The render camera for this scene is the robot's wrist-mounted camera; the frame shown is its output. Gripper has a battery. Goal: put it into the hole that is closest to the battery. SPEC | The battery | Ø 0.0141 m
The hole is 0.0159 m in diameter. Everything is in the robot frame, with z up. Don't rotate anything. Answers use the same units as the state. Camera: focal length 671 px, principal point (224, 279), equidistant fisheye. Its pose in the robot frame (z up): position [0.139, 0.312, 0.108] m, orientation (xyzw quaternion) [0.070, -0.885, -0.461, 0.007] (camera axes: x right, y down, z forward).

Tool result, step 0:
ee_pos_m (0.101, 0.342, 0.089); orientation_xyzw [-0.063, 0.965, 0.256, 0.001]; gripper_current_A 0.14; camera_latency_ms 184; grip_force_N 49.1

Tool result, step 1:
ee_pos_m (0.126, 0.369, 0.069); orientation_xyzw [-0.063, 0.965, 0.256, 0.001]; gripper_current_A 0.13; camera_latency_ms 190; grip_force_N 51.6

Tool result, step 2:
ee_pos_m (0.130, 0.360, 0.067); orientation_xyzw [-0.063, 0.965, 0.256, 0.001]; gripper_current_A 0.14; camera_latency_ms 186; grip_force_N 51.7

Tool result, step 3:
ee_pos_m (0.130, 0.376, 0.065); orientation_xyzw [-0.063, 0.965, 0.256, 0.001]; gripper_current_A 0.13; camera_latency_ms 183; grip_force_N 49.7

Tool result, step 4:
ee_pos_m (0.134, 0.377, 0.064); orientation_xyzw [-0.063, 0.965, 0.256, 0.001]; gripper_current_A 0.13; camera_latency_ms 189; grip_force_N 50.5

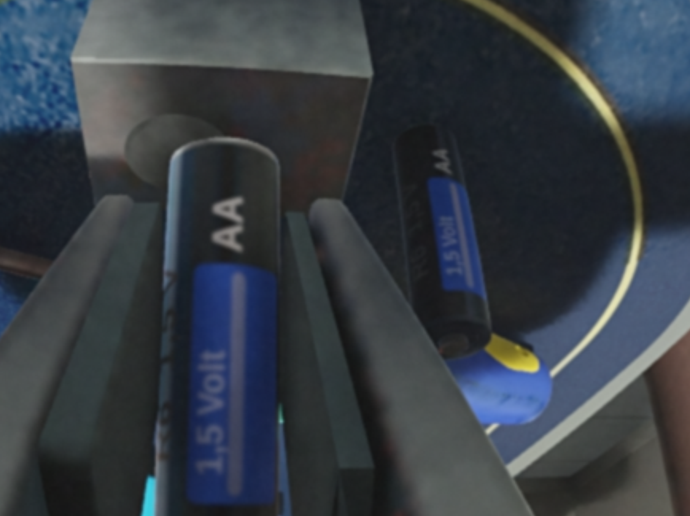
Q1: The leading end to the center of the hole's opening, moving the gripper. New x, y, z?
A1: (0.140, 0.385, 0.056)

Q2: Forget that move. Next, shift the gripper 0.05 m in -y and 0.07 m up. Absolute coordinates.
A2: (0.134, 0.327, 0.134)
